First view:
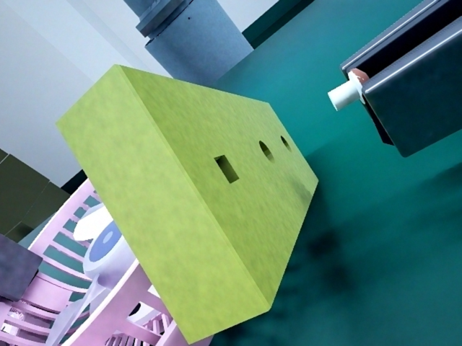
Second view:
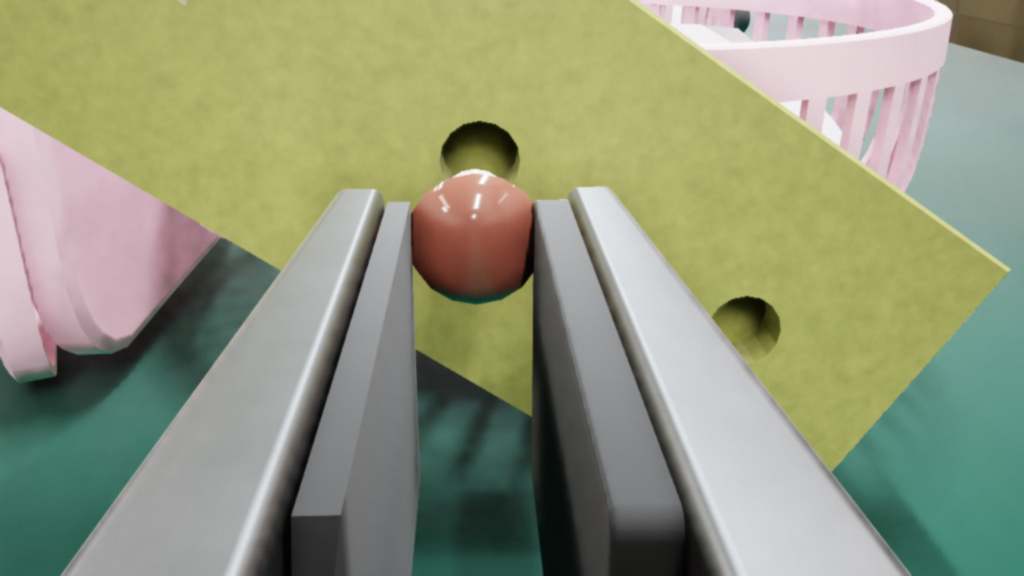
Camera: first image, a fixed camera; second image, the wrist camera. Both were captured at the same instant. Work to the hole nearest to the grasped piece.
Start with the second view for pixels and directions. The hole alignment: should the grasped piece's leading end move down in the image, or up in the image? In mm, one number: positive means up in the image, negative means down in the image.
-2.7
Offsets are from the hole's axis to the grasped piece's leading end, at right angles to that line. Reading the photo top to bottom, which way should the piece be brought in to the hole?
Toward the bottom
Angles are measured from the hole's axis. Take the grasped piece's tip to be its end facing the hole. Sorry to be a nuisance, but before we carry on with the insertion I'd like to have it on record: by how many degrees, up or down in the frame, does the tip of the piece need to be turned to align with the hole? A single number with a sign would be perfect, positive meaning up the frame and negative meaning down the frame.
-6°
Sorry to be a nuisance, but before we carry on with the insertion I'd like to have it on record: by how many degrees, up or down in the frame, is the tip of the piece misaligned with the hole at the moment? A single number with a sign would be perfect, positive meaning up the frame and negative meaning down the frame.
+6°
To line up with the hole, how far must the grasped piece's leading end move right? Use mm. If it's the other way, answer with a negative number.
0.5
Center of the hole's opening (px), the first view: (267, 152)
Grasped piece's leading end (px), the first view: (332, 102)
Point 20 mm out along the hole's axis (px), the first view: (314, 120)
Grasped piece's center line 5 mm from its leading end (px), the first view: (347, 93)
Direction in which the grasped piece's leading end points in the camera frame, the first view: [-0.84, 0.45, 0.31]
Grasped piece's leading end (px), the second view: (475, 201)
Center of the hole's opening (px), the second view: (479, 161)
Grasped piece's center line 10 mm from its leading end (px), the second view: (476, 243)
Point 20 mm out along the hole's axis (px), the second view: (480, 205)
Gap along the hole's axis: 28.0 mm
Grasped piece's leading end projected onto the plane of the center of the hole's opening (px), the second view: (475, 139)
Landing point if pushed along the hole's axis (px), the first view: (263, 148)
